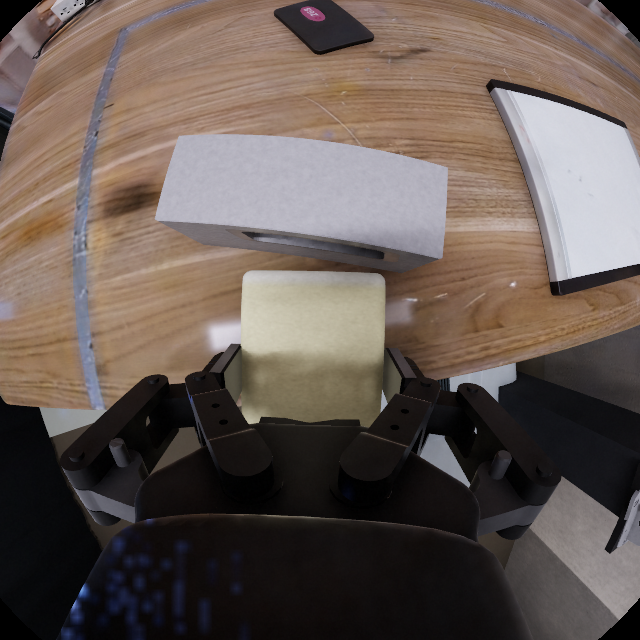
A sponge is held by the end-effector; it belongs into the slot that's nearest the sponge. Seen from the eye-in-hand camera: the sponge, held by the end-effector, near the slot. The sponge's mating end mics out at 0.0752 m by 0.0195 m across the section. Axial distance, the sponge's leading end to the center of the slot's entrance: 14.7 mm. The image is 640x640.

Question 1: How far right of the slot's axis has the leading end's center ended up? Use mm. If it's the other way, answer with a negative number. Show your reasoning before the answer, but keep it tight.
Leading end at (316, 272), slot at (315, 244)
Gap along the axis ≈ 14.7 mm
Pushed straight in, it lands at (321, 245)
Its miss has a component of 6.0 px right
Scale that way ≈ 1.9 px/mm
Offset = 6.0 / 1.9 = 3.2 mm
Answer: 3.2

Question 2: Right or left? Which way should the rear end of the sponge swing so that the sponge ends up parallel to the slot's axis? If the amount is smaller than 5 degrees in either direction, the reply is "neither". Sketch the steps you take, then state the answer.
Leading end at (316, 272)
50 mm back along its center line: (314, 369)
If it were straight, that would be at (302, 366)
The difference has a component of 11.9 px right
At about 1.91 px/mm, that's 11.9 / 1.91 = 6.2 mm
Its rear end leans asin(6.2 / 50) = 7° that way, so its leading end points left
Answer: left

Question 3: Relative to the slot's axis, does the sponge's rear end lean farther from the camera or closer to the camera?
closer
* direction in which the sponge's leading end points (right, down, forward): [0.02, -1.00, 0.02]
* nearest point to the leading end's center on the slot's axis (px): (310, 271)
